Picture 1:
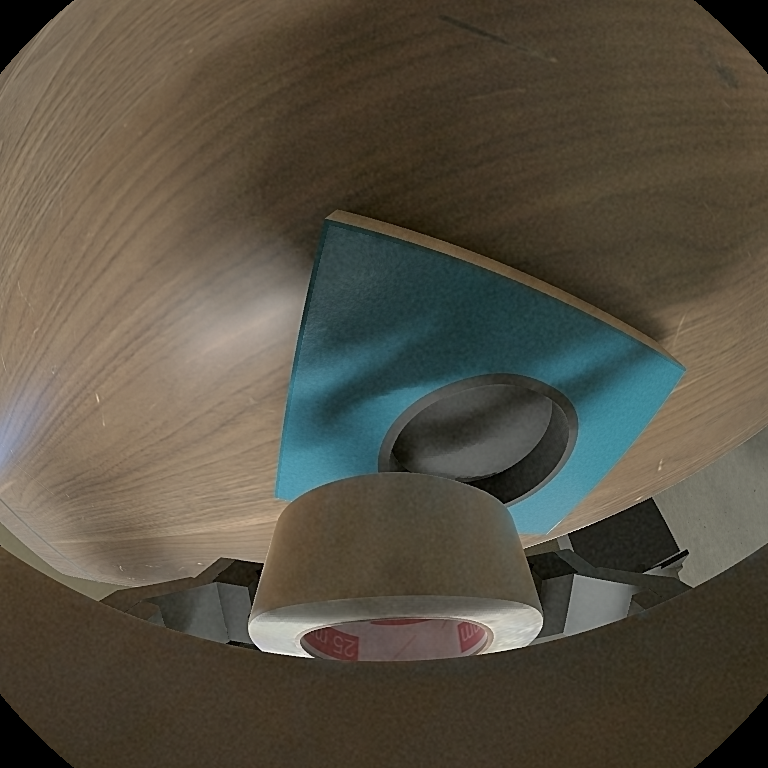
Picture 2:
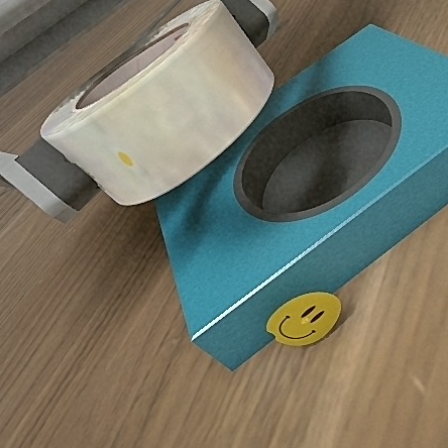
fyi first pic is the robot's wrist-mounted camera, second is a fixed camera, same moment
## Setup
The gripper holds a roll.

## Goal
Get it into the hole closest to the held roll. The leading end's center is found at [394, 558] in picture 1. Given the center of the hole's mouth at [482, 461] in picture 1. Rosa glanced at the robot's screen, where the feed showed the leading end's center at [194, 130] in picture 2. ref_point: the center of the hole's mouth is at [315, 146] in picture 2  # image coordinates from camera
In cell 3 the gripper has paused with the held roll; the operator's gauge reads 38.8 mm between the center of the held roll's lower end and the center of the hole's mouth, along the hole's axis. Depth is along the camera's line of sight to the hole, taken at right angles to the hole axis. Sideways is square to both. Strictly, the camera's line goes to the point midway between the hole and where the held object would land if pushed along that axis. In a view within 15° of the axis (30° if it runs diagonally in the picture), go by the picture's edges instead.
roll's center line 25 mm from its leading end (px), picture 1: [396, 641]
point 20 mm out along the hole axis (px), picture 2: [292, 109]
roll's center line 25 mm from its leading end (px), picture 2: [142, 71]

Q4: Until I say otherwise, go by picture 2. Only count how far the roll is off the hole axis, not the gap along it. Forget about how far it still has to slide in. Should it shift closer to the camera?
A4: No

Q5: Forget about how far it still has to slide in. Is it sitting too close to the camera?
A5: Yes
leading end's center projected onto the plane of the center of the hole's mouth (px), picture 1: [391, 458]

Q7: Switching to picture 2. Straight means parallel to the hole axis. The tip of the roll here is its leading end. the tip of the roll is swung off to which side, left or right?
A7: right

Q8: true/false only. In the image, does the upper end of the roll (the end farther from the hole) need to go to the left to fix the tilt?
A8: false

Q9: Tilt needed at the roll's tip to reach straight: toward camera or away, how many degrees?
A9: Away, 7°

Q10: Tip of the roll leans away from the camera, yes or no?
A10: No
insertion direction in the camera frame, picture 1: [-0.01, -0.57, 0.82]
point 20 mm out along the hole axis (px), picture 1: [494, 505]
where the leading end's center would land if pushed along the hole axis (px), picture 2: [254, 202]

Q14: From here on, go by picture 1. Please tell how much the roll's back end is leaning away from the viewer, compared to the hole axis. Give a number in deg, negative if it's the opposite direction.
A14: -7

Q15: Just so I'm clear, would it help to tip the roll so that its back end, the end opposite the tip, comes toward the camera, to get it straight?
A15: No
